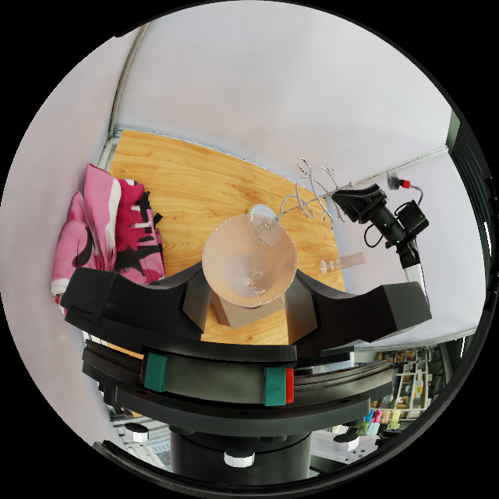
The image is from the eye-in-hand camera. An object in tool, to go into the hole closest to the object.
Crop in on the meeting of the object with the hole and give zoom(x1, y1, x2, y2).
zoom(190, 230, 290, 330)
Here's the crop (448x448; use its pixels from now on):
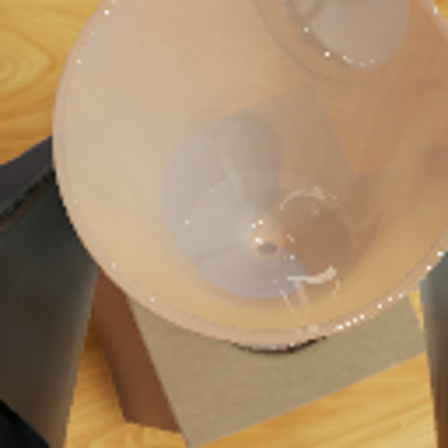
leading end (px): [267, 258]
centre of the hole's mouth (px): [272, 270]
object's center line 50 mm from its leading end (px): [267, 246]
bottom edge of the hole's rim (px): [272, 355]
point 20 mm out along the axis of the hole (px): [273, 267]
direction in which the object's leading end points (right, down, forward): [0.00, 0.30, 0.96]
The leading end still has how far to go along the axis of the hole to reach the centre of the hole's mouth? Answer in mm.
Hard to tell from nearly end-on: roughly 13 to 47 mm. A look from the side would help.
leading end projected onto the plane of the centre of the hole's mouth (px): [267, 263]
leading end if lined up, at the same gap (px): [273, 266]
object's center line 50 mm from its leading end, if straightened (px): [268, 246]
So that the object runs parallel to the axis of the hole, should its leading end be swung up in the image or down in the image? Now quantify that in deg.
up, 0.2°
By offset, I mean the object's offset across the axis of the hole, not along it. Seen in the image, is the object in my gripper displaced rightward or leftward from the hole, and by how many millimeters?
Leftward, 2 mm
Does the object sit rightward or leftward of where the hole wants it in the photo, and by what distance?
Leftward, 2 mm
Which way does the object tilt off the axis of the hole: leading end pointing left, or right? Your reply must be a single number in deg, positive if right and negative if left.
0.4
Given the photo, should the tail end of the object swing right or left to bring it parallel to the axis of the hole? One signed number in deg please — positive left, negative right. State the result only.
-0.4
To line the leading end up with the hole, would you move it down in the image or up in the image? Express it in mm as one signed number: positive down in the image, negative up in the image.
3
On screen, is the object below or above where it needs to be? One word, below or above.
above
